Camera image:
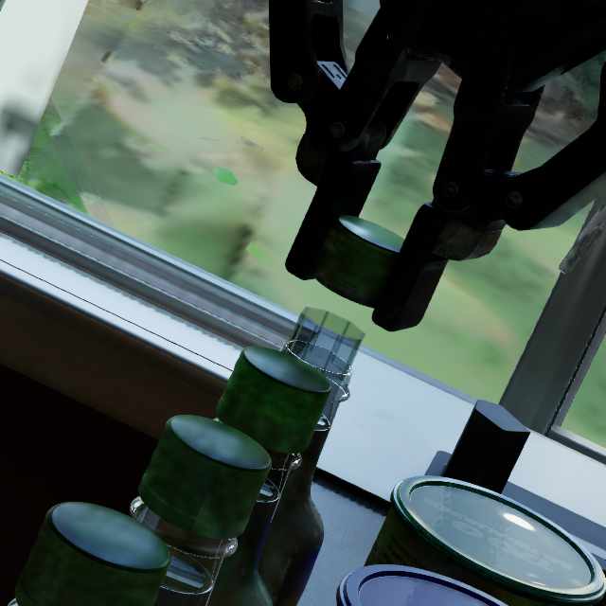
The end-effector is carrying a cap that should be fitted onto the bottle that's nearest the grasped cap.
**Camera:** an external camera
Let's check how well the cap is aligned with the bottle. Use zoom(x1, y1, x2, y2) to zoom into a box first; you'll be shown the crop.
zoom(240, 200, 430, 390)
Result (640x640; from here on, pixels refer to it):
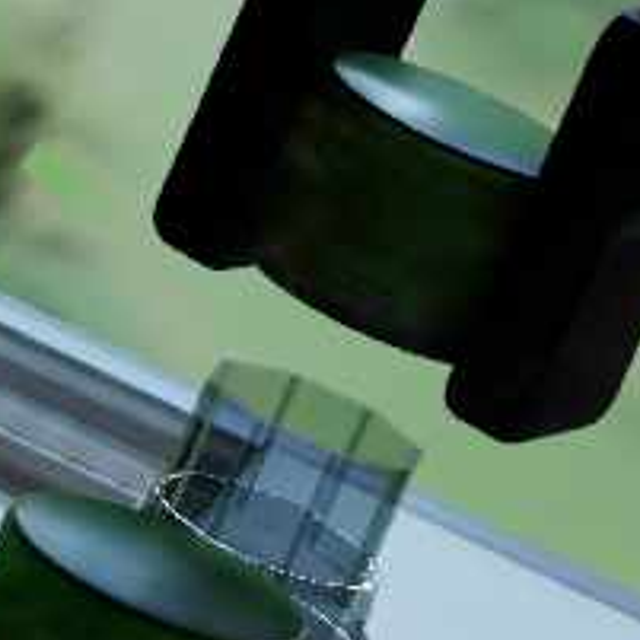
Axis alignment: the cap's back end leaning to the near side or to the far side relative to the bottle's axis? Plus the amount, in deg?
0°
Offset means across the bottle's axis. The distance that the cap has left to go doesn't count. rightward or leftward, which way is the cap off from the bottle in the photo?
rightward
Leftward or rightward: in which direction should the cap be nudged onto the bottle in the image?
Leftward
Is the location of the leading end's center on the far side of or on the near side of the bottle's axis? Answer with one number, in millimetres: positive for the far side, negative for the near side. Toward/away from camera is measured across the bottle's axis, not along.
+1.8
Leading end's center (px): (377, 299)
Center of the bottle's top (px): (316, 414)
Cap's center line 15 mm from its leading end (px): (447, 144)
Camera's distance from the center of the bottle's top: 59.4 cm
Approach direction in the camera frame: [-0.38, 0.88, 0.27]
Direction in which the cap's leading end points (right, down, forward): [-0.39, 0.88, 0.27]
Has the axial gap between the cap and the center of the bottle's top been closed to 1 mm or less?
No
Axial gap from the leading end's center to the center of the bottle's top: 11.1 mm
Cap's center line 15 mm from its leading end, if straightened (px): (446, 143)
